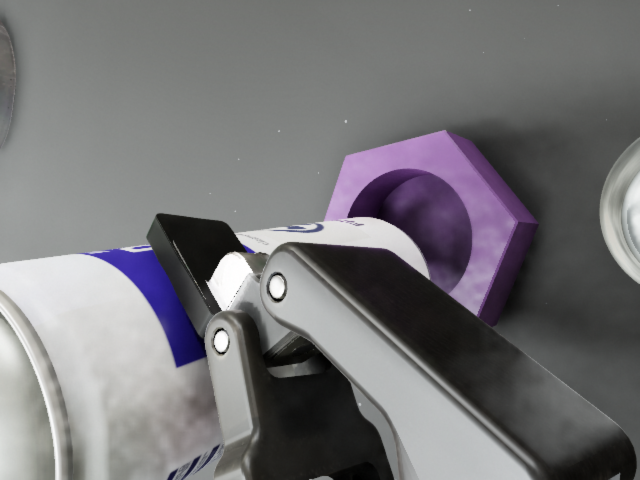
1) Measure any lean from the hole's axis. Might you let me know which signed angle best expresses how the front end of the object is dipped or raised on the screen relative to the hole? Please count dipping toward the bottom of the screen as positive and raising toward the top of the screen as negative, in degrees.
-6°
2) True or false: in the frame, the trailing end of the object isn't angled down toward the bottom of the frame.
False
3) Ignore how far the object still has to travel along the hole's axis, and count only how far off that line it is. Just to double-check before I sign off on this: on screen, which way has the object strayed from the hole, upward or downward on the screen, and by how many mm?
Downward, 18.9 mm
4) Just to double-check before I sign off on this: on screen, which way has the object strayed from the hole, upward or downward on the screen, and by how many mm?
Downward, 18.9 mm
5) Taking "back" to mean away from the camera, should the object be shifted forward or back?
forward
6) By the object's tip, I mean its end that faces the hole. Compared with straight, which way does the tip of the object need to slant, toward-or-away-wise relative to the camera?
Toward the camera
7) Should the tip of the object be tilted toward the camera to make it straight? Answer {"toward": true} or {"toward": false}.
{"toward": true}
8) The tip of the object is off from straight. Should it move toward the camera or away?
toward
